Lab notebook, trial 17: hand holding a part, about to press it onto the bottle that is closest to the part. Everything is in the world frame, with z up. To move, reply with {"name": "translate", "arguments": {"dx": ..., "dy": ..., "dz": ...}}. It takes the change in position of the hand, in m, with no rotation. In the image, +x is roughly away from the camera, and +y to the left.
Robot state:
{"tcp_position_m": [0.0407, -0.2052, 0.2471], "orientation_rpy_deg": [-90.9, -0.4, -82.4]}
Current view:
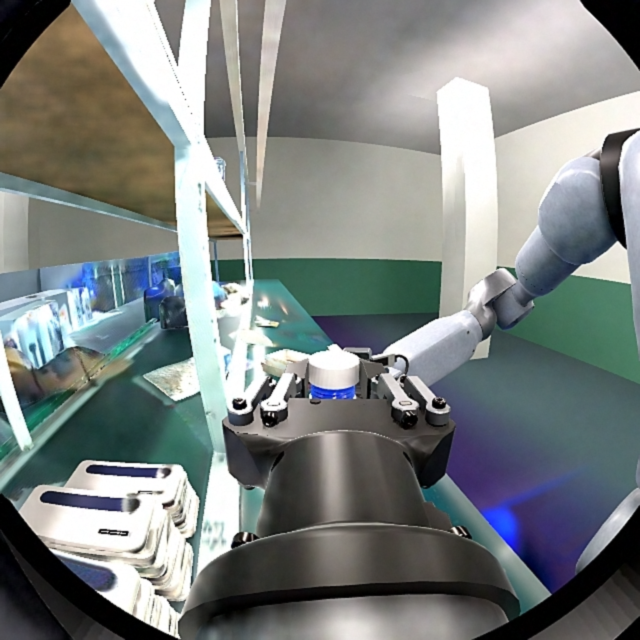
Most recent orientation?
[-90.9, -0.4, -82.4]

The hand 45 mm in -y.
{"name": "translate", "arguments": {"dx": 0.0000, "dy": -0.0450, "dz": 0.0000}}
